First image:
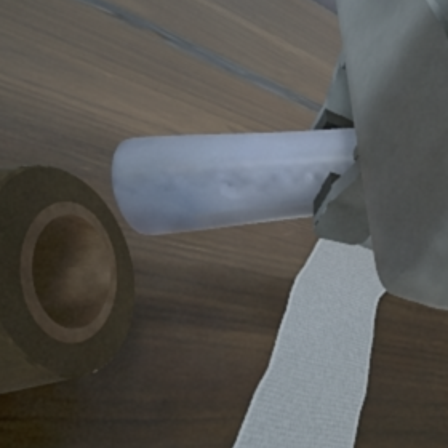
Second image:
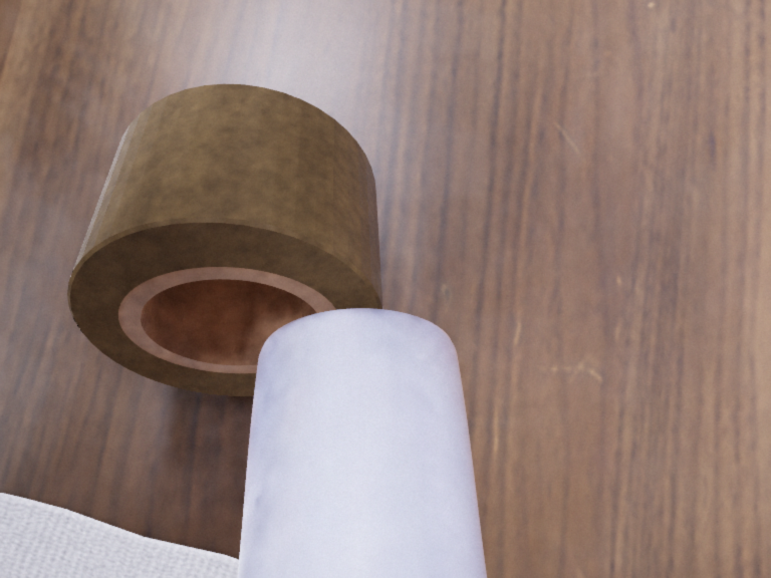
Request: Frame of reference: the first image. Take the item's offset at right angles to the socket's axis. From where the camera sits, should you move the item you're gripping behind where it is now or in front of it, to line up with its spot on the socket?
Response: In front

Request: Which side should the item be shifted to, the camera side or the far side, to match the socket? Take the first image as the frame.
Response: The camera side, 13.2 mm.

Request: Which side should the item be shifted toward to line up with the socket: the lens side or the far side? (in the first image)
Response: the lens side

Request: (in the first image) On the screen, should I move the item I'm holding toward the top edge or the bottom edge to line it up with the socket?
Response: bottom
